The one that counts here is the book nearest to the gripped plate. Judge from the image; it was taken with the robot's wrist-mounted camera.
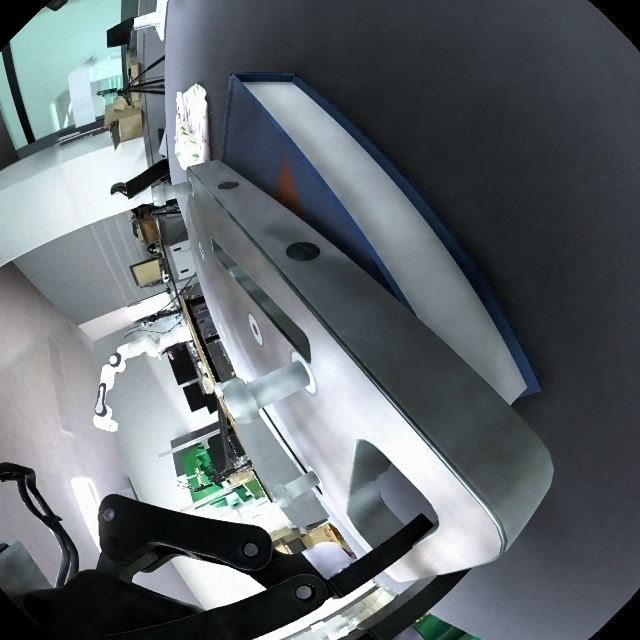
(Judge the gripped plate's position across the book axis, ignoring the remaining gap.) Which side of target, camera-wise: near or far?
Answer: Near.
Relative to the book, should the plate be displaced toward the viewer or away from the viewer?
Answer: Away from the viewer
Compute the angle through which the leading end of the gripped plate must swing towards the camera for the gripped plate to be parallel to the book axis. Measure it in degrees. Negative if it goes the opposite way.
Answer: -1
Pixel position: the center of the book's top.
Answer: (272, 334)
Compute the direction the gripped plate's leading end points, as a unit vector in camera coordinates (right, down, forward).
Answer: [0.83, -0.35, 0.42]
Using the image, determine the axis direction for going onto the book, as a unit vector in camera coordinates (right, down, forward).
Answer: [0.83, -0.34, 0.43]
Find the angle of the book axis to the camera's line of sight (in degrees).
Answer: 74°
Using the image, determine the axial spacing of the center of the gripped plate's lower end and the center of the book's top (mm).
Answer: 4 mm
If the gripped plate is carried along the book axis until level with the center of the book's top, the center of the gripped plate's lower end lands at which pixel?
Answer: (281, 329)
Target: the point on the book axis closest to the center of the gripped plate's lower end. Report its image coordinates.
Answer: (267, 336)
